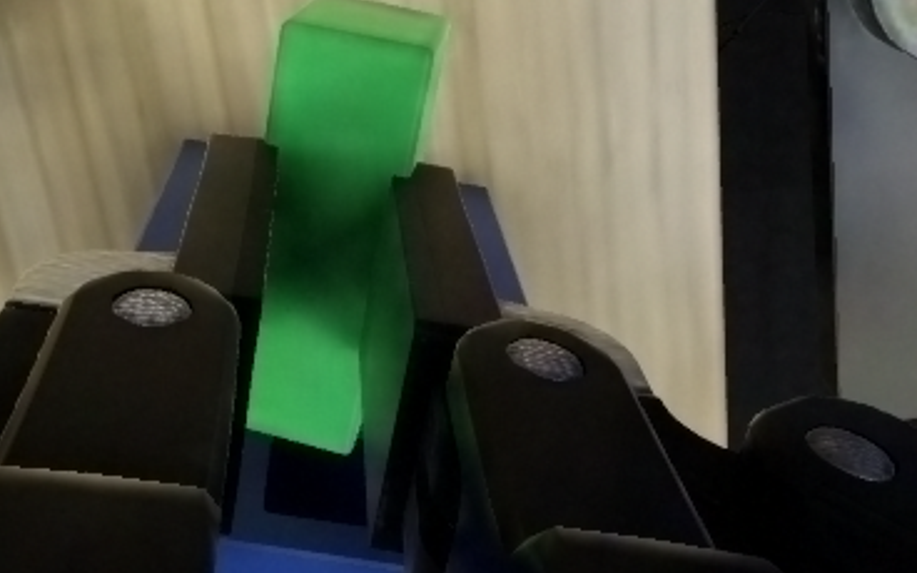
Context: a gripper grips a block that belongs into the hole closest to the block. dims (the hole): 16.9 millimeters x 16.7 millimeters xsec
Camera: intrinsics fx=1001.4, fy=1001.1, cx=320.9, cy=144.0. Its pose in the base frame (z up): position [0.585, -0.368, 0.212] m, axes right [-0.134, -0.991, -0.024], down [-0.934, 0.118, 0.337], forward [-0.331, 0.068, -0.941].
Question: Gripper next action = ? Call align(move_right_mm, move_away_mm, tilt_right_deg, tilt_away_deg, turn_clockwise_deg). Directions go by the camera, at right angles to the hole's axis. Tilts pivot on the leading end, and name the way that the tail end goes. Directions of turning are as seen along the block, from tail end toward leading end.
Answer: align(5.9, -1.2, 0, 0, -13)
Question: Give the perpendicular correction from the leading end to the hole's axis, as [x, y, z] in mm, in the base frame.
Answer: [-1.7, -5.5, 1.8]
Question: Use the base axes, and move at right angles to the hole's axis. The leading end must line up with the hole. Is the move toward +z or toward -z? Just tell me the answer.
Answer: +z
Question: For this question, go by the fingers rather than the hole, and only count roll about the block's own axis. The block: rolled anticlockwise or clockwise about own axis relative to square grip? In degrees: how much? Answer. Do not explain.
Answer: clockwise, 14°
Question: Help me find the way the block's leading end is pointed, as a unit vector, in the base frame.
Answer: [-0.96, 0.29, 0.00]
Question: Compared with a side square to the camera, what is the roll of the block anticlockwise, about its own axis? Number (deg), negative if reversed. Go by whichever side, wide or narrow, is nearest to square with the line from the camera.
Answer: -9
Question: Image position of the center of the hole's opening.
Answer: (335, 475)
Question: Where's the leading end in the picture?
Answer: (300, 406)
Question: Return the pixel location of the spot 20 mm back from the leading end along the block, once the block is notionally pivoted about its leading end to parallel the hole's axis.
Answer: (327, 260)
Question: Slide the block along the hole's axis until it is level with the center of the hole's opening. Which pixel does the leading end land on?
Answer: (290, 459)
